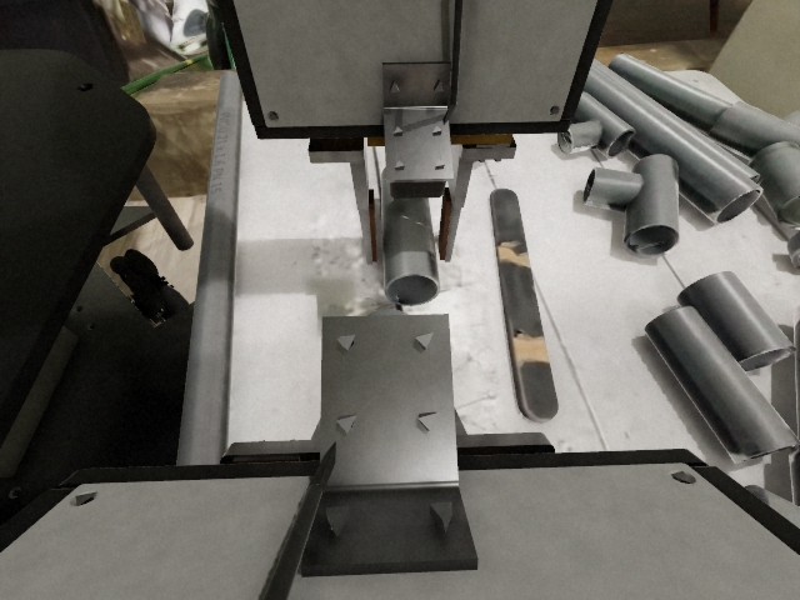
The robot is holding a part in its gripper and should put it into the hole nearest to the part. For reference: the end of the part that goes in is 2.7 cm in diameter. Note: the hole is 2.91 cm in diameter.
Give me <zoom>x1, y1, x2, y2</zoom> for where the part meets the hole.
<zoom>260, 220, 460, 420</zoom>
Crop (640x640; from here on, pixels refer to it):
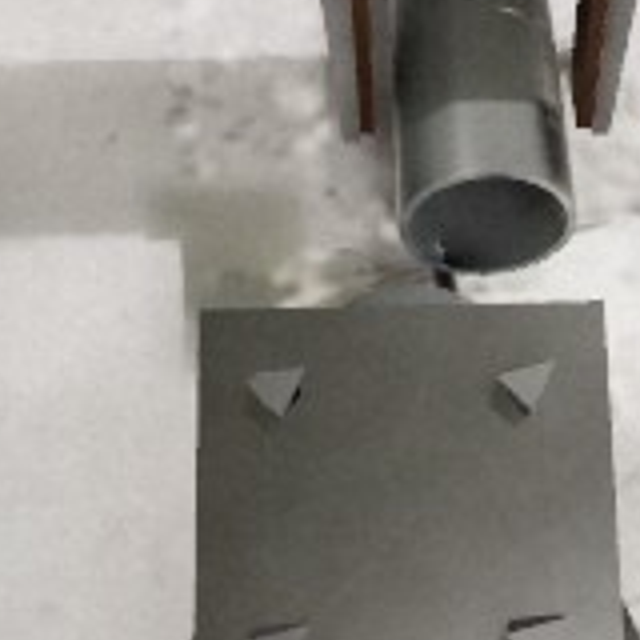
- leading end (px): (411, 335)
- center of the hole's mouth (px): (487, 224)
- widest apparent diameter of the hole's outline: 160 px
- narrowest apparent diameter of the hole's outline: 92 px
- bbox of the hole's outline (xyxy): [409, 175, 567, 267]
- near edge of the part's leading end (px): (405, 284)
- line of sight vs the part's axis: 54.7 degrees
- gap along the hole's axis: 30.1 mm
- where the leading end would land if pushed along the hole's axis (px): (405, 186)
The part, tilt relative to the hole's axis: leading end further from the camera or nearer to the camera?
further
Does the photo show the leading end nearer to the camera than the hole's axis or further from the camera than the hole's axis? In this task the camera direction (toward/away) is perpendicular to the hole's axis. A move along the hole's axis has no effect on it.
nearer
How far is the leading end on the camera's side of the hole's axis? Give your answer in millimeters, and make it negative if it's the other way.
12.9
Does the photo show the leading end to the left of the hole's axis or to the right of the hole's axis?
left
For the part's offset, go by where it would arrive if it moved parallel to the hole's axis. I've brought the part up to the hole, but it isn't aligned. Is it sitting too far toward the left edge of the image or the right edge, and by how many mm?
The left edge, 14.3 mm
